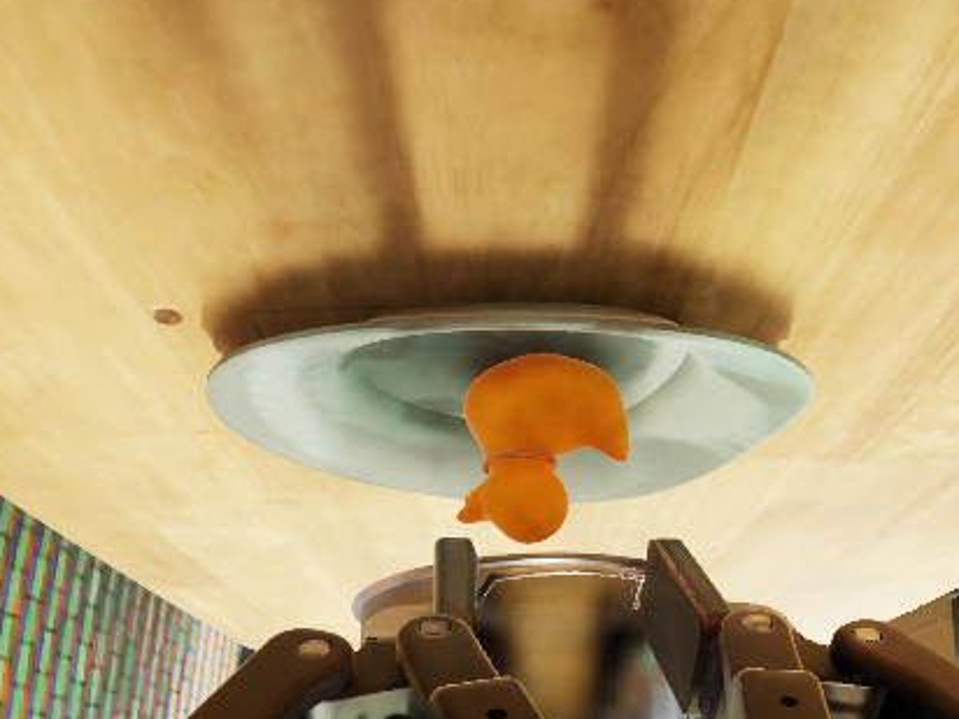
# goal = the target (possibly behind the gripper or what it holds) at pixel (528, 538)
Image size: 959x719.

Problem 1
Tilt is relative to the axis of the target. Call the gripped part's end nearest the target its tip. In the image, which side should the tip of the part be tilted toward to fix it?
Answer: Right

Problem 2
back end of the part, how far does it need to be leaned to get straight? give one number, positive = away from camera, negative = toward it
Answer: +3°

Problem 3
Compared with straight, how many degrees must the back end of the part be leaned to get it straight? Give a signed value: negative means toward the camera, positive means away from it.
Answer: +3°

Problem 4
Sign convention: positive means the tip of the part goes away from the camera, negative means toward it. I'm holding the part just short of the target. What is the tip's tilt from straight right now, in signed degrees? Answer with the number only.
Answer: 3
